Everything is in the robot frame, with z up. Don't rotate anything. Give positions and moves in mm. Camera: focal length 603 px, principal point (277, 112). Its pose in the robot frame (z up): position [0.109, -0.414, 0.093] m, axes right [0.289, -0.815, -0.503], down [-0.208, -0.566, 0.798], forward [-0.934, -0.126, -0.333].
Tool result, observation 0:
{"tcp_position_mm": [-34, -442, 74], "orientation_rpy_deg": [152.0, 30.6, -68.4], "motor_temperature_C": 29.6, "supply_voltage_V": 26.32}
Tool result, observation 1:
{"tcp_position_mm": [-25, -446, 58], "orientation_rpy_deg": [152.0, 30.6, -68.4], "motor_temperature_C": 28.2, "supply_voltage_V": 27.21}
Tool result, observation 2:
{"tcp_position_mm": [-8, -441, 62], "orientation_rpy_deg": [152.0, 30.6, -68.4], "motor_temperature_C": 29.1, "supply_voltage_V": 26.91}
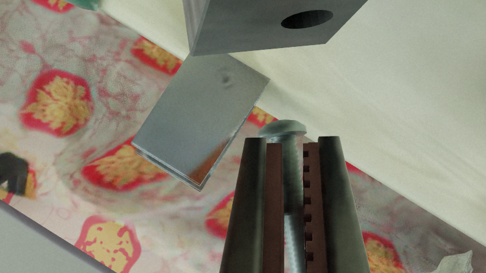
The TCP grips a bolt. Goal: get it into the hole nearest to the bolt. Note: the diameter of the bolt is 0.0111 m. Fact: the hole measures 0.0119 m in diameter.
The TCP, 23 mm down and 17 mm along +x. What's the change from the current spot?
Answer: [17, 0, -23]

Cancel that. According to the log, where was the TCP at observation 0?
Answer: [-34, -442, 74]
